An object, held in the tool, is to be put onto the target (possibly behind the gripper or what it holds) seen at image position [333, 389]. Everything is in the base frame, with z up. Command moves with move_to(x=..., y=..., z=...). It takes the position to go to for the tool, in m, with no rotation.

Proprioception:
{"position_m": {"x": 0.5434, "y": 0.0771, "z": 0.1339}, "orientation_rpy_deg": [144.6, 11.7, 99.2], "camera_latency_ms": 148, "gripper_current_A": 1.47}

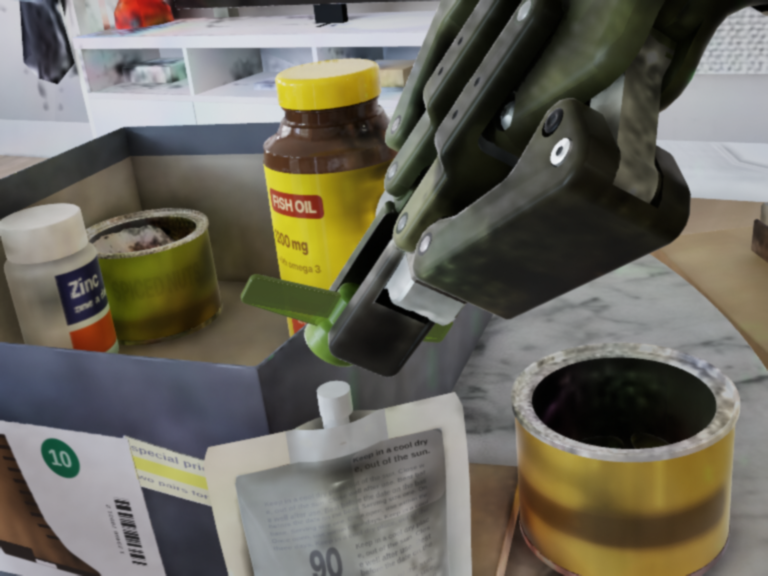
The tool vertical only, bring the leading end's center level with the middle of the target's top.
move_to(x=0.5434, y=0.0771, z=0.1209)

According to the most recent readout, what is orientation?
[144.6, 11.7, 99.2]

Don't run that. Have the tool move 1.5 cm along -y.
move_to(x=0.5434, y=0.0621, z=0.1339)
